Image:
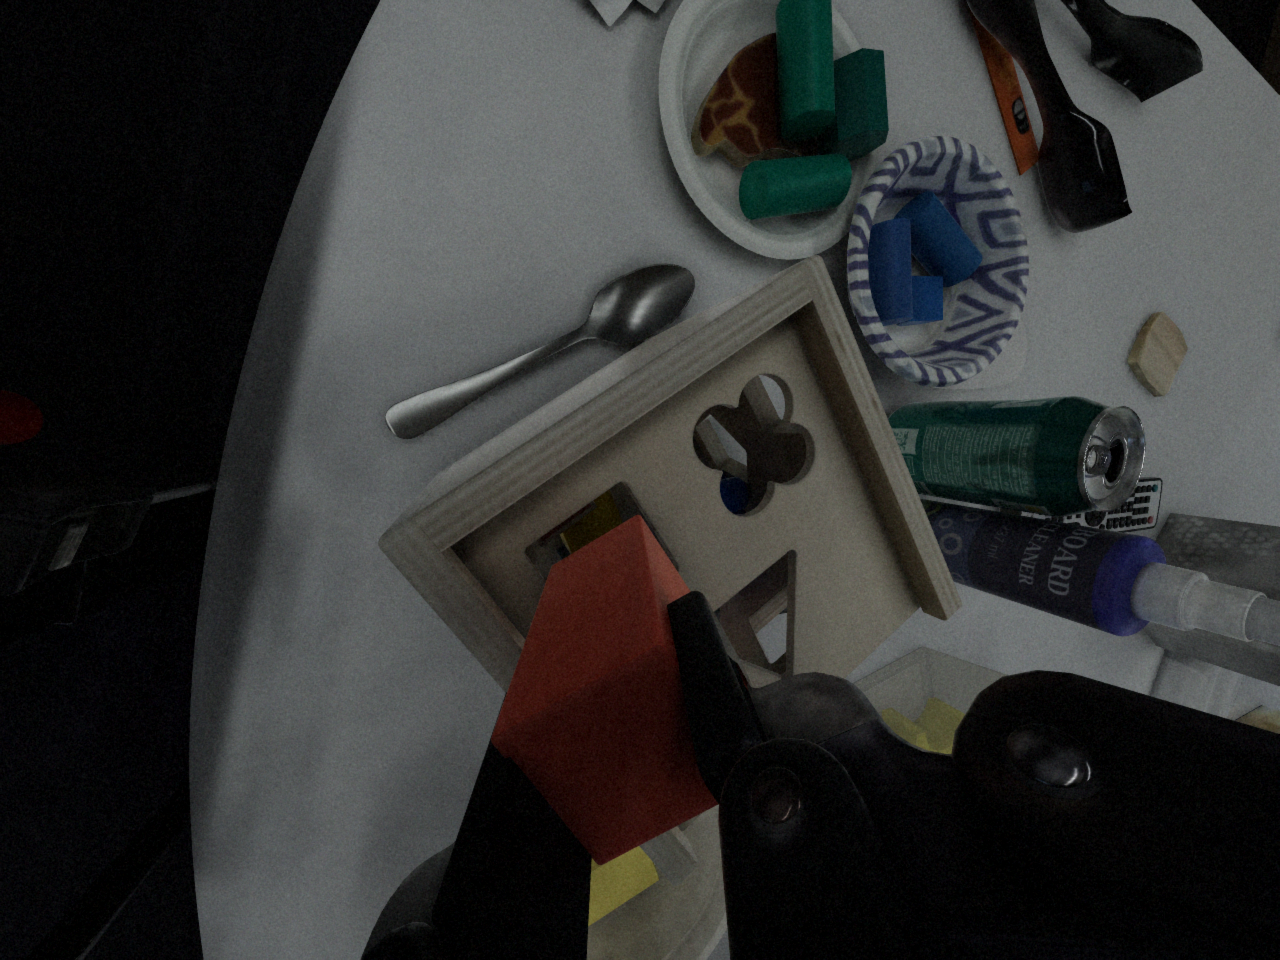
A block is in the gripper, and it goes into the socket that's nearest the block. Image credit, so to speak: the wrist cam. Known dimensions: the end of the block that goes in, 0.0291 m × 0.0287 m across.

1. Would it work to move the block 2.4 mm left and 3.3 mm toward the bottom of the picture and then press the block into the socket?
No. That move goes the wrong way. Tilt the block's back end 17° right and 6° toward the top of the picture, pivoting on its leading end. Move the block 2.4 mm left and 3.3 mm toward the top of the picture. Then guide it straight in.

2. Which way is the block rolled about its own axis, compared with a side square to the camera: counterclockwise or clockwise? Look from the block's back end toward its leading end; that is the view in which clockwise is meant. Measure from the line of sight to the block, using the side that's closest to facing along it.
counterclockwise

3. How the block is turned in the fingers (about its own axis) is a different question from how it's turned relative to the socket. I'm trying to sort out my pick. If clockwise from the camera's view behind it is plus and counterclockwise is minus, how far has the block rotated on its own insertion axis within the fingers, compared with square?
-2°

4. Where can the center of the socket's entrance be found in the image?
[606, 561]

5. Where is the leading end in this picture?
[622, 580]

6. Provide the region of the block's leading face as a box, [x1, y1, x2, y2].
[550, 511, 692, 644]

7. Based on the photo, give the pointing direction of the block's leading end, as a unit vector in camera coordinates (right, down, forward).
[-0.05, -0.23, 0.97]

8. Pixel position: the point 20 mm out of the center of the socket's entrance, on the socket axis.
[627, 584]

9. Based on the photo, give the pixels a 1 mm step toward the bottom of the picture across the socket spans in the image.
3.3

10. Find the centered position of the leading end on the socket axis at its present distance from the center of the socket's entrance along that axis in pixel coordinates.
[614, 569]

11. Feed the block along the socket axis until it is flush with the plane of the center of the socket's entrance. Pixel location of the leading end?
[614, 571]

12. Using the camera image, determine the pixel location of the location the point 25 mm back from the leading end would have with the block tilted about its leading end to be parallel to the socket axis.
[655, 616]
